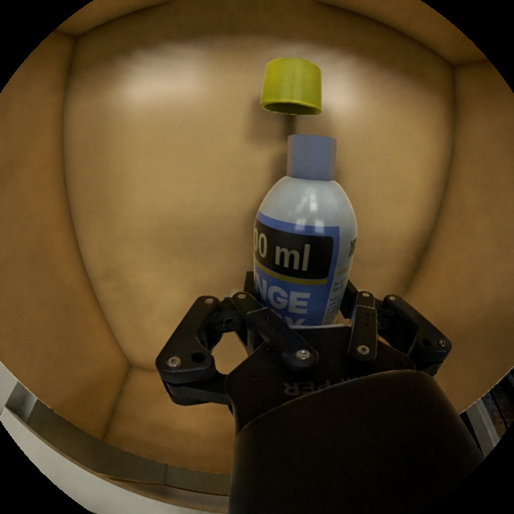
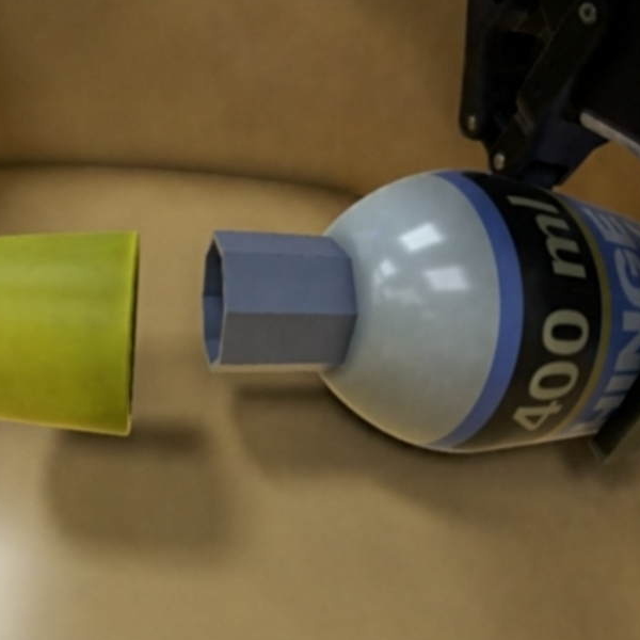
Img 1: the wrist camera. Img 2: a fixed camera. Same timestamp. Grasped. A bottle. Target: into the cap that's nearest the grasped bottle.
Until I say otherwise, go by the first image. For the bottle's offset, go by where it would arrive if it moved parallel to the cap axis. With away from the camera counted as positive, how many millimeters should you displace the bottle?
-5.7 mm
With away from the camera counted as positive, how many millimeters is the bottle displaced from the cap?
5.7 mm
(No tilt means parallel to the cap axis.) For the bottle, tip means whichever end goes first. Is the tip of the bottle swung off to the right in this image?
No.
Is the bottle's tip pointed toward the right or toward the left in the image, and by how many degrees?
Toward the left, 4°
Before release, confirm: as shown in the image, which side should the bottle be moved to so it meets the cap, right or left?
Left
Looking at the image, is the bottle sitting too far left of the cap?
No
